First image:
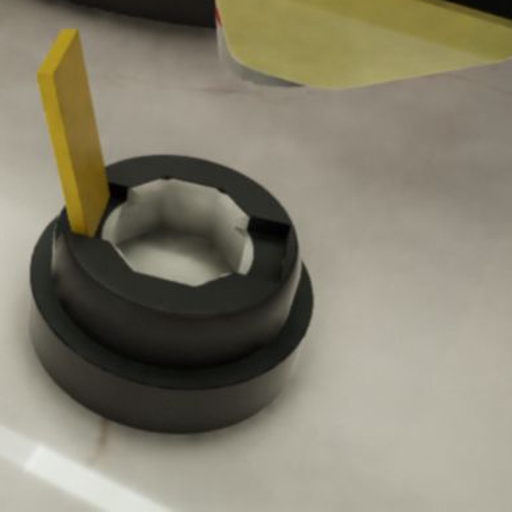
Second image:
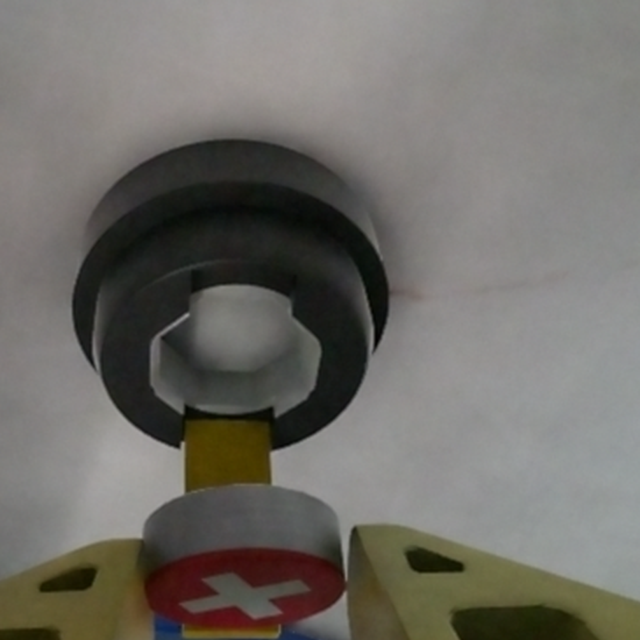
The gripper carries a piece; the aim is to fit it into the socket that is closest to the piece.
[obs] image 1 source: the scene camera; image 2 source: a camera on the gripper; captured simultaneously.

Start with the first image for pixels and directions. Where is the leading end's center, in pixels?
(294,47)

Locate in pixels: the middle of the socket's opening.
(190,230)

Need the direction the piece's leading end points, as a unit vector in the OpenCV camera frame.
[0.18, 0.75, 0.64]

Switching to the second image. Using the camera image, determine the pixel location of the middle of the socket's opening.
(235,359)

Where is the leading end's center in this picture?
(240,526)

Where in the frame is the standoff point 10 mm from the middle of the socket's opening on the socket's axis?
(238,406)

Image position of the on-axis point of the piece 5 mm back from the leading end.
(242,569)

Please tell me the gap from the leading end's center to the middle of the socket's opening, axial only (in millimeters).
38.6 mm

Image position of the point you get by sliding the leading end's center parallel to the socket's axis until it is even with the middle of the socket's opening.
(227,310)

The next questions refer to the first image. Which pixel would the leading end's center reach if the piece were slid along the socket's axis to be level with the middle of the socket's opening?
(246,236)

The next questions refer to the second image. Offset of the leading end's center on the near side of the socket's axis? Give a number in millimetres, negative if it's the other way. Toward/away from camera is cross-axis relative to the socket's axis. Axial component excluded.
9.8

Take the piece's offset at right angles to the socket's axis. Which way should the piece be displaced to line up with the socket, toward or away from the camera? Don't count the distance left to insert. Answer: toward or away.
away

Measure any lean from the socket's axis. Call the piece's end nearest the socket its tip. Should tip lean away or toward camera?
away

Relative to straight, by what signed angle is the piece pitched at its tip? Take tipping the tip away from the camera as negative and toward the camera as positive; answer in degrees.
+13°

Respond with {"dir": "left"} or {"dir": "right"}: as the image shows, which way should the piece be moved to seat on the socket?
{"dir": "right"}

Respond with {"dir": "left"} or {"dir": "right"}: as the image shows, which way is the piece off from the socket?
{"dir": "left"}

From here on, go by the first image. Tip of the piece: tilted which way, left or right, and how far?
13° to the right

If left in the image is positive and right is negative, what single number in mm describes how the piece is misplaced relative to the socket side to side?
-9.7 mm
